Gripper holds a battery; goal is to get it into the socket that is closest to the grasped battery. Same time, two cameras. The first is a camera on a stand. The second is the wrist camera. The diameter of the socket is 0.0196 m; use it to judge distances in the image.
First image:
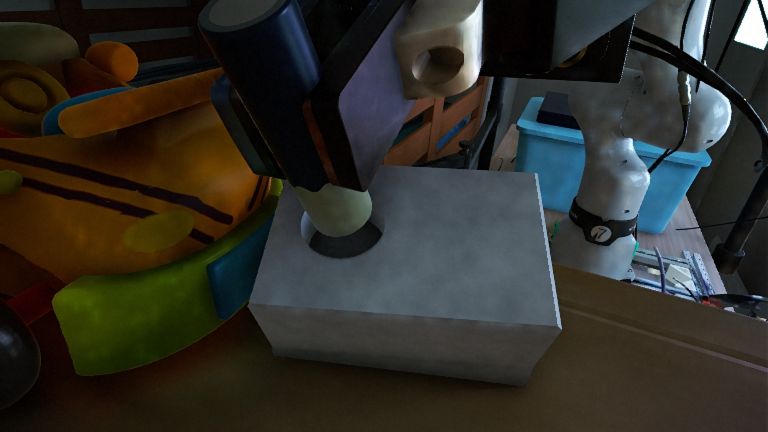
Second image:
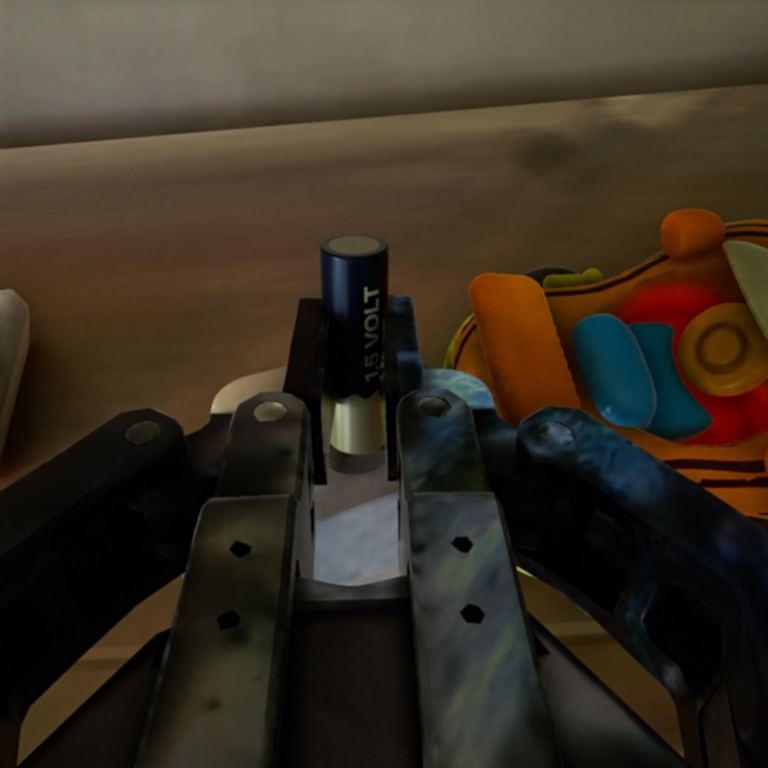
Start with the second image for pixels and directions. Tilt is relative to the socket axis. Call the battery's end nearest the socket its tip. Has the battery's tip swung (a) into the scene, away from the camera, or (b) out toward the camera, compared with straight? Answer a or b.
b

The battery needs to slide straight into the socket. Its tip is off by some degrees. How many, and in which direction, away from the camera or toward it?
3 degrees, toward the camera.

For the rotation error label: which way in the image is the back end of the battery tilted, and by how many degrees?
Right, 10°

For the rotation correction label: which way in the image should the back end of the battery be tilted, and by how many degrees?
Left, 10°

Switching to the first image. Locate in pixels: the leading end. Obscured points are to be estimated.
[343, 214]

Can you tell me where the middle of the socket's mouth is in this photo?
[343, 222]

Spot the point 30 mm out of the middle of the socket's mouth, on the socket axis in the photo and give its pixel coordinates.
[327, 123]

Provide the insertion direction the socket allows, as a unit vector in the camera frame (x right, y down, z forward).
[0.02, 0.60, 0.80]

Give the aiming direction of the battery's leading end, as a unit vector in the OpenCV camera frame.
[0.20, 0.58, 0.79]

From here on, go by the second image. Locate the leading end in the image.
[357, 440]

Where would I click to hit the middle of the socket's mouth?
[359, 445]

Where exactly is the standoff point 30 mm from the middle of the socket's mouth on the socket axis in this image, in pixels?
[335, 347]

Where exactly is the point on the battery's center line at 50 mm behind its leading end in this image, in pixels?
[354, 246]

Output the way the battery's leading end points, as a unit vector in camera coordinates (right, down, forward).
[-0.01, 0.84, 0.55]

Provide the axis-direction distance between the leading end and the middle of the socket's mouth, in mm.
2.2 mm

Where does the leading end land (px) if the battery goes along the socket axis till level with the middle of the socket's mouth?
[359, 447]

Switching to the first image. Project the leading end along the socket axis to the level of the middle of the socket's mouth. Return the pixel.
[344, 220]
